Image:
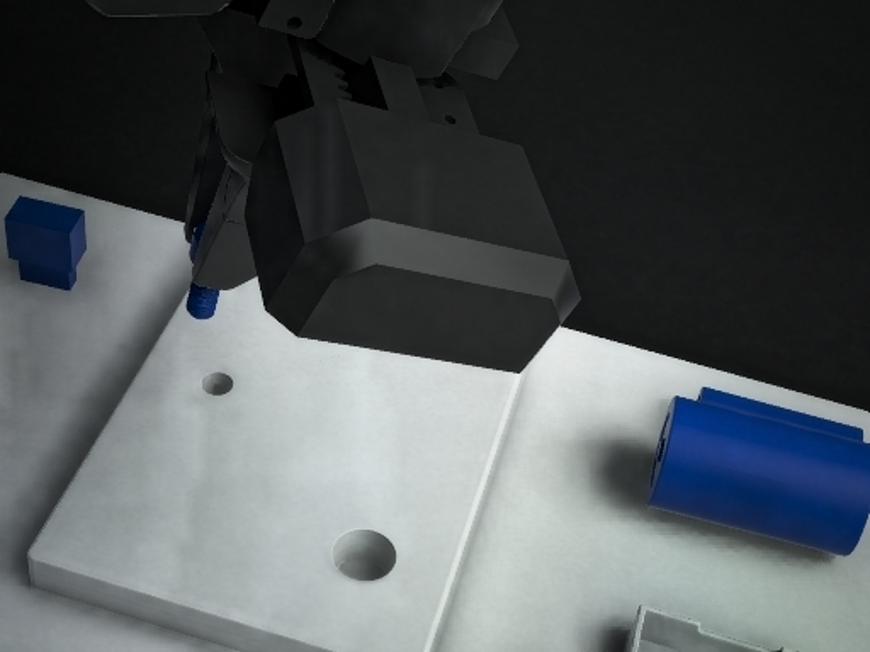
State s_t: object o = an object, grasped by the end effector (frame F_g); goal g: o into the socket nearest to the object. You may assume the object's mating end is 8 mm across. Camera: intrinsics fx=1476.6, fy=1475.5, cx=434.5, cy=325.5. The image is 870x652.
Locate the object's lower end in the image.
(200, 309)
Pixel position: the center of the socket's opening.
(217, 383)
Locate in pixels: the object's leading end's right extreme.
(214, 311)
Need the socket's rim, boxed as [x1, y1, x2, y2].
[201, 372, 232, 394]
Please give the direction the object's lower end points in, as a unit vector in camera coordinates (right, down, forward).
[-0.27, 0.66, 0.70]
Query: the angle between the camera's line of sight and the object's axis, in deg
44 degrees
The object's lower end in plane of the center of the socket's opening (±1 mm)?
no
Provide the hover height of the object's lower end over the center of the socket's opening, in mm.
31.6 mm
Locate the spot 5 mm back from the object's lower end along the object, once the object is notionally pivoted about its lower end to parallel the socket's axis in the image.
(200, 295)
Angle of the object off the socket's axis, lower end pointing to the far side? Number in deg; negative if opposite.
+3
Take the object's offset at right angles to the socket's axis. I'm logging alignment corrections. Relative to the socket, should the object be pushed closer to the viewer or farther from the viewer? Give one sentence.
It should be pushed farther from the viewer.
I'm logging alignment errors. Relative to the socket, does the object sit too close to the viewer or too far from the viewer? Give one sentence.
It sits too close to the viewer.
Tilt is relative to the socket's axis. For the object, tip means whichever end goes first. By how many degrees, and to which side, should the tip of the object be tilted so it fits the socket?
9° to the right
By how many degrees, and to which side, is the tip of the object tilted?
9° to the left
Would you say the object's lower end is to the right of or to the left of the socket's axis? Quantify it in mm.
left, 5.1 mm
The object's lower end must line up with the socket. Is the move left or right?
right
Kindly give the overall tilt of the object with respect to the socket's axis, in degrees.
9 degrees
